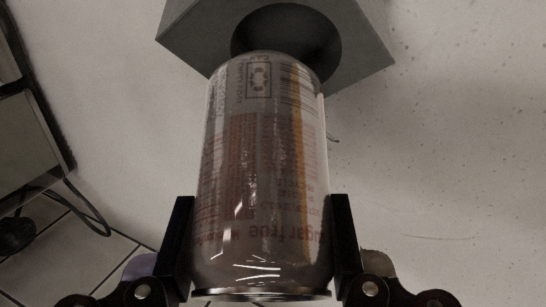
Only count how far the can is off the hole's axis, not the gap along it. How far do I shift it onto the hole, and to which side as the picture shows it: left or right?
10.0 mm to the right

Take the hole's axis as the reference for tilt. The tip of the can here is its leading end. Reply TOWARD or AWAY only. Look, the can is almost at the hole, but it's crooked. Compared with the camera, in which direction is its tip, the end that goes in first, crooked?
TOWARD

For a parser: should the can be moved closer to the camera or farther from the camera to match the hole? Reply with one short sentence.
It should be moved closer to the camera.

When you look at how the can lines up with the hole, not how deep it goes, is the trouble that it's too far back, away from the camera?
Yes

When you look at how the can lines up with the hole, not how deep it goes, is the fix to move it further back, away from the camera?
No

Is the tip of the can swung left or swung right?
It's swung left.

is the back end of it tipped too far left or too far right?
right

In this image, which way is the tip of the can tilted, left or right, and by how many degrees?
Left, 2.2 degrees
